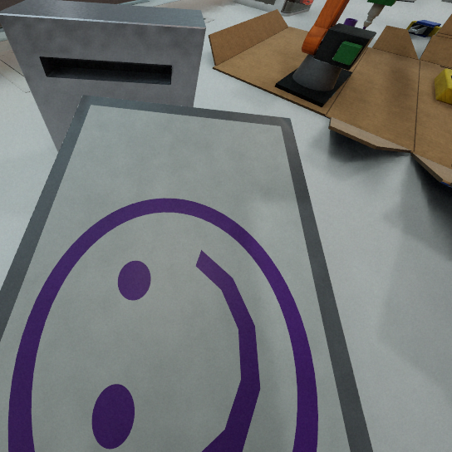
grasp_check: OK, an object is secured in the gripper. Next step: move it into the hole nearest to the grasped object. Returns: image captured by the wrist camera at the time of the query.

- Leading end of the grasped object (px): (184, 114)
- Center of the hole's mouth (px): (107, 71)
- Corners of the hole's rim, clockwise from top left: (38, 56), (172, 65), (170, 85), (46, 77)
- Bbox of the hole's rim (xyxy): [38, 56, 172, 85]
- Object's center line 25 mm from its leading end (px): (177, 196)
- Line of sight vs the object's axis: 53°
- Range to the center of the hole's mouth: 11.3 cm
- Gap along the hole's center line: 4.46 cm
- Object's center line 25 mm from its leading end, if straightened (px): (187, 185)
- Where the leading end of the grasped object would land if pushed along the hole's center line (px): (182, 53)
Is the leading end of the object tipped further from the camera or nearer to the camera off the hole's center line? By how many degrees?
15° nearer
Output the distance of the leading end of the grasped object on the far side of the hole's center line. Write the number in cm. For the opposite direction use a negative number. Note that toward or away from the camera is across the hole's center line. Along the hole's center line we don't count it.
-2.00
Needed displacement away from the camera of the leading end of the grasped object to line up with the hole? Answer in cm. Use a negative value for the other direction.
2.00
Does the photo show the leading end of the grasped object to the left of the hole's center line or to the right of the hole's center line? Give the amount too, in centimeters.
3.12 cm right
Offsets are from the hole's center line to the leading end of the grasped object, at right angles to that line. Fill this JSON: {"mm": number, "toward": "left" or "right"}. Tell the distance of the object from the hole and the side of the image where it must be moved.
{"mm": 31.2, "toward": "left"}
